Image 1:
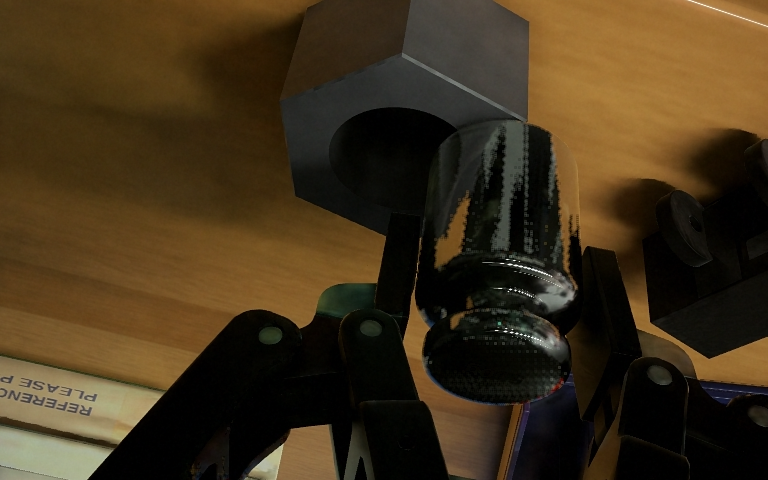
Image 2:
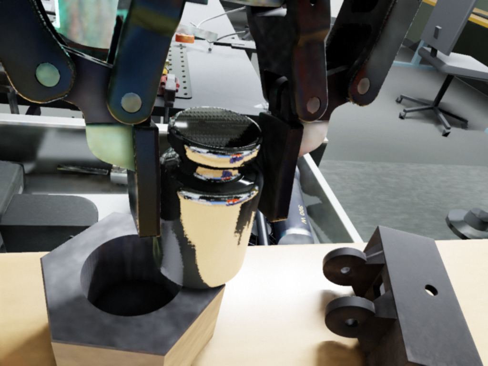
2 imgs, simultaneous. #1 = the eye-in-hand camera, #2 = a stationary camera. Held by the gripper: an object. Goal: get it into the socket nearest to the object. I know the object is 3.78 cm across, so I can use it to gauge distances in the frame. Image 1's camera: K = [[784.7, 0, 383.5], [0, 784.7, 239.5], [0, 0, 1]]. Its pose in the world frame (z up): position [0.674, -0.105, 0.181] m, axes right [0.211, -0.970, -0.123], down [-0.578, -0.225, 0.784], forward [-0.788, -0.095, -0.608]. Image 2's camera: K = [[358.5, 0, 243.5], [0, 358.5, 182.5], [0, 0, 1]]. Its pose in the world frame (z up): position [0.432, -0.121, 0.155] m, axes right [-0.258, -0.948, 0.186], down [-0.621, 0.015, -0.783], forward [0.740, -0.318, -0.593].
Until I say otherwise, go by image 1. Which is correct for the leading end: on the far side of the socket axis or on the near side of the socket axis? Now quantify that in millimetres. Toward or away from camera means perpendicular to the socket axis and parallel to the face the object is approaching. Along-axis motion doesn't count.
0.3 mm to the near side
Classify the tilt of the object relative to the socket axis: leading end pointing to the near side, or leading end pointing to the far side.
far side
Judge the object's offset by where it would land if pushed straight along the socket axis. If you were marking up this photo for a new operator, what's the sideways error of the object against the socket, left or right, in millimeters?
Right, 26.6 mm
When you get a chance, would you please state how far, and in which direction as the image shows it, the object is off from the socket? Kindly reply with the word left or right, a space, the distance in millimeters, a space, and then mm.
right 26.6 mm
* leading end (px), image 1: [502, 172]
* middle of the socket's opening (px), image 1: [401, 162]
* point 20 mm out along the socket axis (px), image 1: [392, 220]
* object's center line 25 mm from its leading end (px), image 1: [499, 246]
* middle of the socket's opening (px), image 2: [135, 270]
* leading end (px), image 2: [199, 252]
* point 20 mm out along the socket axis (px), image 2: [135, 234]
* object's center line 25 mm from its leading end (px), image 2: [205, 207]
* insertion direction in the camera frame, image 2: [-0.19, 0.78, 0.59]
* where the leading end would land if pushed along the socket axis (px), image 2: [199, 253]
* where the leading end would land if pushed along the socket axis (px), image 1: [502, 170]
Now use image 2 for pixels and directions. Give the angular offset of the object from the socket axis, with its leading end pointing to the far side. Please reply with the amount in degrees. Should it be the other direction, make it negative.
-1.5
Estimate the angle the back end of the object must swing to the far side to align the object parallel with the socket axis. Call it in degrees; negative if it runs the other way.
-1.5
